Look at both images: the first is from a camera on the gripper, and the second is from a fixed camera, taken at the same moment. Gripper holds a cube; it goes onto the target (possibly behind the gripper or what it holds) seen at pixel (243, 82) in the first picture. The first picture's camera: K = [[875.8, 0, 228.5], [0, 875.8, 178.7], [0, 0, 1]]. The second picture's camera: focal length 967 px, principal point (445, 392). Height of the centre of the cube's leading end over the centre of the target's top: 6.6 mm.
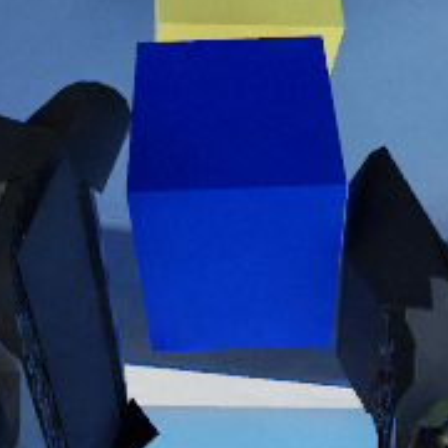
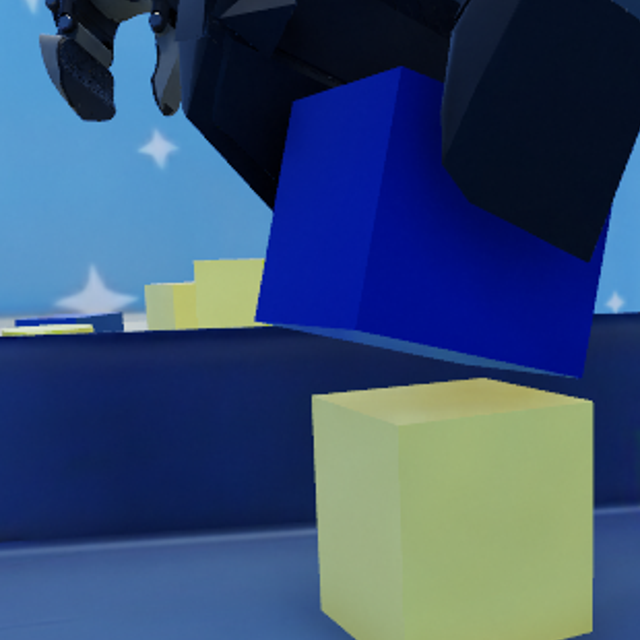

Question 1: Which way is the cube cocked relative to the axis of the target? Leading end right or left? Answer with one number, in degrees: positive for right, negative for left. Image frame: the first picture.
0
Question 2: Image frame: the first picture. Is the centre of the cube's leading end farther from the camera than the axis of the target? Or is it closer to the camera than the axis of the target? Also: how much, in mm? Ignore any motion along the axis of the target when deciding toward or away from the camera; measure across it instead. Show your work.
The first picture: leading end at (232, 127), target at (243, 82)
The second picture: leading end at (417, 349), target at (446, 397)
Let g be the gap along the axis, d the offset away from the first picture's camera, and s the offset to the right in the first picture
s ≈ -2.2 mm
In the first picture it looks 7.1 mm out along the axis: 0.81 g + 0.58 d + 0.01 s = 7.1
In the second picture it looks -3.7 mm across the axis (right is positive): -0.81 d + 0.59 s = -3.7
Solving: g = 6.7 mm, d = 3.0 mm
So: 3.0 mm farther
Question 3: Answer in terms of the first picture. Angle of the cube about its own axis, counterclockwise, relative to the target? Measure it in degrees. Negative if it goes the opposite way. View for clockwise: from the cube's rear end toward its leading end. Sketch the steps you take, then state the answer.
Across its leading end, its midline runs from (148, 131) to (317, 124)
Matched to the target, that would run from (148, 124) to (316, 131)
So it's rolled about 6° counterclockwise
So: 6
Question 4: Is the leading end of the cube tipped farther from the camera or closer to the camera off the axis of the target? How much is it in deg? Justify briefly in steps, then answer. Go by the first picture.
If it were straight, the cube would be seen about 57° from end-on
It's seen about 43° from end-on
Its rear end leans 57 - 43 = 14° closer to the camera, so its leading end points farther from the camera
So: 14 degrees farther
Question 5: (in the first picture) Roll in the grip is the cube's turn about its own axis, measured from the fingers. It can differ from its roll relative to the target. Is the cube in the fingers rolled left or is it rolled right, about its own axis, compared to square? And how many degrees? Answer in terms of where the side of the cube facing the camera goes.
0 degrees
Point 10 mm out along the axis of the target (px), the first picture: (246, 134)
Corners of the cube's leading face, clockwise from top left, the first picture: (137, 42), (322, 35), (312, 198), (157, 204)
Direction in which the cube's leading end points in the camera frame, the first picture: [-0.03, -0.72, 0.69]
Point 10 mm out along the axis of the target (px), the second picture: (444, 323)
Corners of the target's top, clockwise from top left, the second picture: (309, 395), (483, 378), (595, 400), (396, 424)
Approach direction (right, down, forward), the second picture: [0.02, 0.99, 0.15]
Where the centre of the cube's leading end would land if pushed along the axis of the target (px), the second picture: (418, 398)
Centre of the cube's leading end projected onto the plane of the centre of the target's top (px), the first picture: (230, 94)
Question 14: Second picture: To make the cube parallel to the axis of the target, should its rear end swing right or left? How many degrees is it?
12 degrees left
